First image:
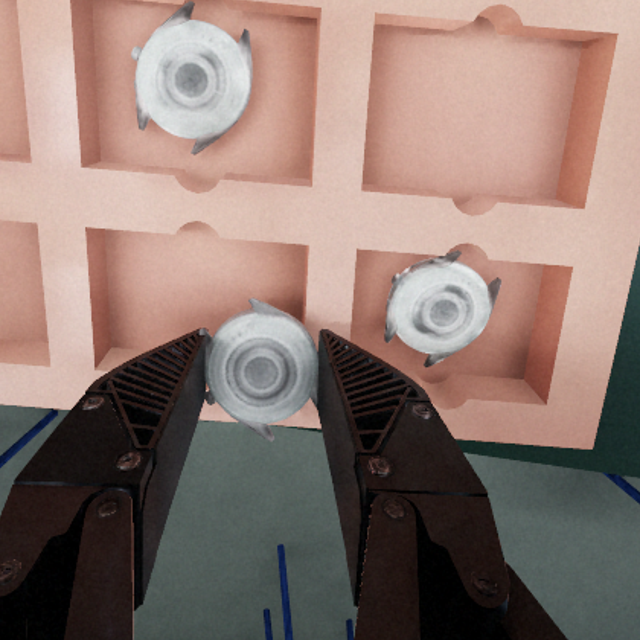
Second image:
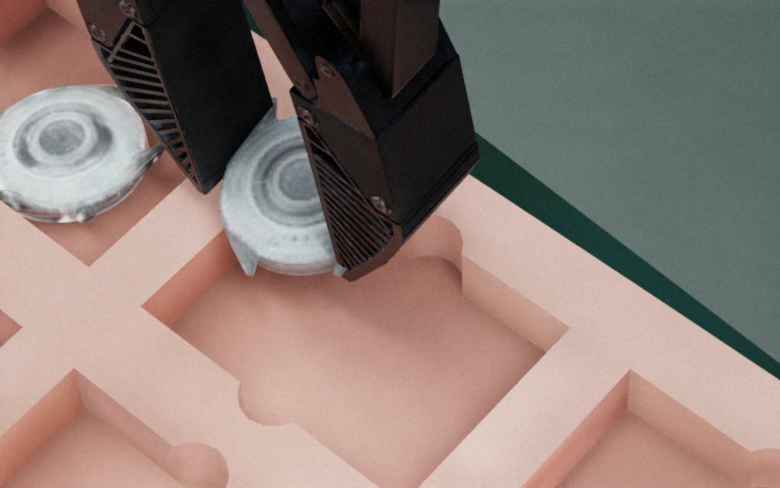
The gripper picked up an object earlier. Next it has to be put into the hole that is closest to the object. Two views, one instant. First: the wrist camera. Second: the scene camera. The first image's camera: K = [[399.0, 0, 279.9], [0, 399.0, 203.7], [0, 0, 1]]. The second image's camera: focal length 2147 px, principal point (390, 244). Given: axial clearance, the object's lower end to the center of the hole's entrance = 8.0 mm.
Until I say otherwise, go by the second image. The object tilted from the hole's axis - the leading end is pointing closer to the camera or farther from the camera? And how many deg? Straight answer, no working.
farther, 7 degrees
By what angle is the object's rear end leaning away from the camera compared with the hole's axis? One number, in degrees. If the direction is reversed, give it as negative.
-7
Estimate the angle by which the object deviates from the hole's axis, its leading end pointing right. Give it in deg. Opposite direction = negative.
7
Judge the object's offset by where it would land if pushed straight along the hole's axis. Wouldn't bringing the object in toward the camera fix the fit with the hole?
Yes
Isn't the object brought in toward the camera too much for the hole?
No
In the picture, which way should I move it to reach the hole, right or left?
right
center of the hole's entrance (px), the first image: (199, 309)
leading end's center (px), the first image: (262, 360)
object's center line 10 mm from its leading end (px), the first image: (261, 372)
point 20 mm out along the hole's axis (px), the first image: (187, 338)
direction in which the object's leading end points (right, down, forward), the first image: [0.00, -0.05, 1.00]
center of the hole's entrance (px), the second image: (352, 317)
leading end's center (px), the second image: (311, 202)
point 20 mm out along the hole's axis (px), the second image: (347, 264)
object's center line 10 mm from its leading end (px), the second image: (303, 180)
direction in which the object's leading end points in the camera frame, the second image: [0.16, 0.50, 0.85]
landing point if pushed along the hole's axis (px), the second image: (314, 223)
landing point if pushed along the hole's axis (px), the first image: (263, 347)
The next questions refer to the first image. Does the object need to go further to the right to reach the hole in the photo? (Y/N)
N
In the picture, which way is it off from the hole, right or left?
right
